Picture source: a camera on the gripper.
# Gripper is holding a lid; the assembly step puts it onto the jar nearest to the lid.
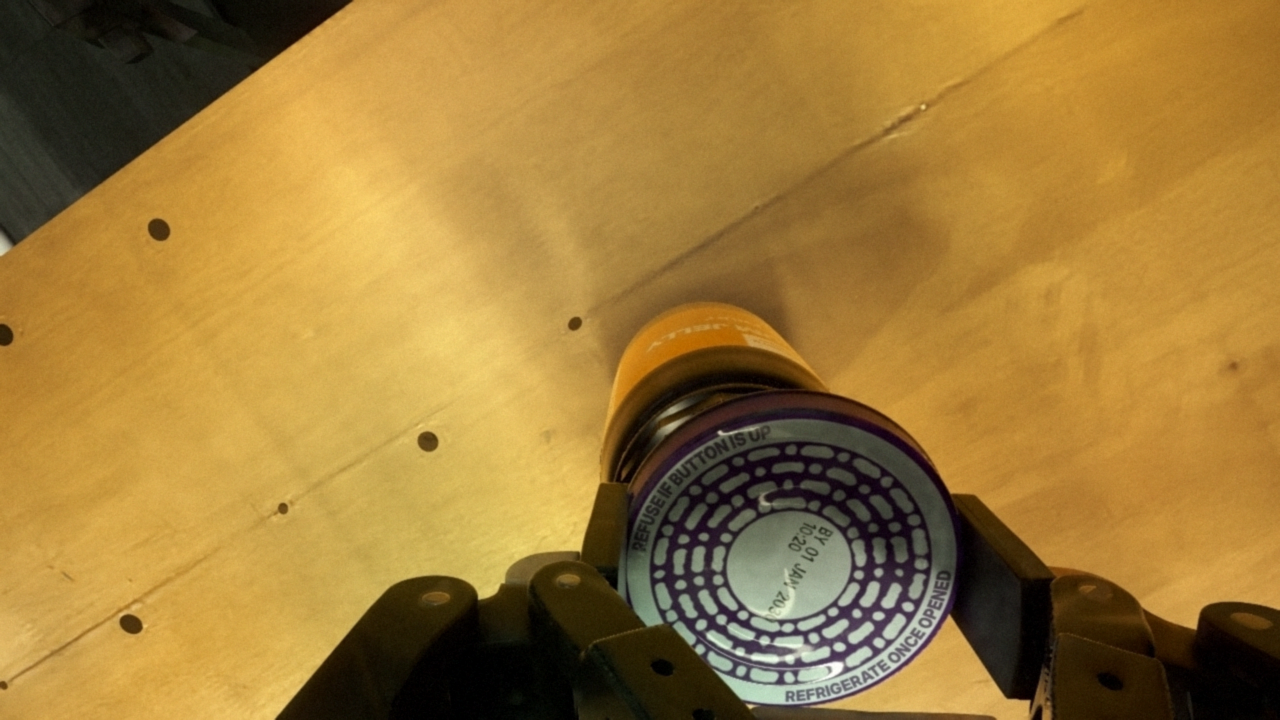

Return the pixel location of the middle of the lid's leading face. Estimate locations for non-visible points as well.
(782, 543)
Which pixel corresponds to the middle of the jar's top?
(742, 523)
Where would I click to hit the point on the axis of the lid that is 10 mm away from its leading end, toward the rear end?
(790, 571)
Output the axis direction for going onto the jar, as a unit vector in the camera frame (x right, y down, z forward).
[0.01, -0.21, 0.98]
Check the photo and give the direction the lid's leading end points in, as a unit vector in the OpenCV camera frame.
[0.03, -0.30, 0.95]
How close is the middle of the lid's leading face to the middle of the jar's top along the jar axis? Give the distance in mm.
21.6 mm
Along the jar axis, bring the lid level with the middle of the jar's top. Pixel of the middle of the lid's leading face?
(766, 501)
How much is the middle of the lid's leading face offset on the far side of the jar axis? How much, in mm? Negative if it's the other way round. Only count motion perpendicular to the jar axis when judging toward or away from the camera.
-3.4
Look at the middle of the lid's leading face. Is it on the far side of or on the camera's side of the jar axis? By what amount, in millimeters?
camera's side, 3.4 mm
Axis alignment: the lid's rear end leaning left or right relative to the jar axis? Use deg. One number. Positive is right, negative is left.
-2.8
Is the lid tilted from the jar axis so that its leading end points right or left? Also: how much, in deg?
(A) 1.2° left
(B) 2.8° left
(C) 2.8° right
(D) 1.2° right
C
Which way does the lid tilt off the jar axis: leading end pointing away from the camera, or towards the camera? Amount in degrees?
towards, 4.8°
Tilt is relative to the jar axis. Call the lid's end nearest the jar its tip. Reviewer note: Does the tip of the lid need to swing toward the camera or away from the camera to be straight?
The tip needs to swing 4.8° away from the camera.
